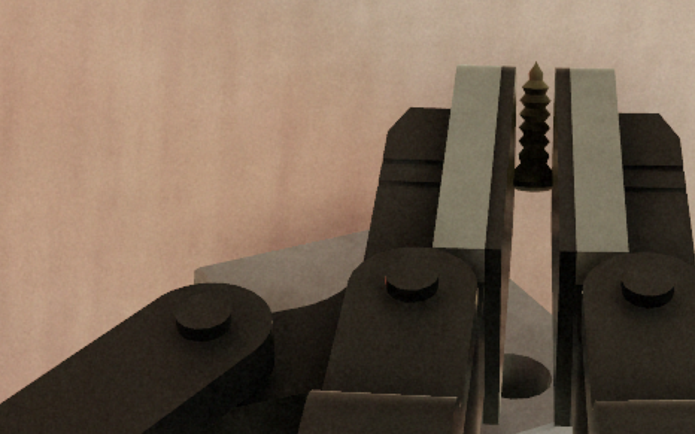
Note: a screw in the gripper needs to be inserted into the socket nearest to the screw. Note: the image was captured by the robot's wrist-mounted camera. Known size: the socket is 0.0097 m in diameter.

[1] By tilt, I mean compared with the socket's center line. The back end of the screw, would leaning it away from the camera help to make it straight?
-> No
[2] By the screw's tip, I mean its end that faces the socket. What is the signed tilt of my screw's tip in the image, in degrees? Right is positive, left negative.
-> 4.4°
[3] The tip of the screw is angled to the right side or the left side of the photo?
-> It is angled to the right side.
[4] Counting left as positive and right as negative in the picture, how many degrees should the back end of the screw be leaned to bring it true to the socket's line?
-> -4.4°
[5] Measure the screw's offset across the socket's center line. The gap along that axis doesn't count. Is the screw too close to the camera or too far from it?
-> Too far
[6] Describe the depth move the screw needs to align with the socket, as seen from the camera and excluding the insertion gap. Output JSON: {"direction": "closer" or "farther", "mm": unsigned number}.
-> {"direction": "closer", "mm": 2.0}
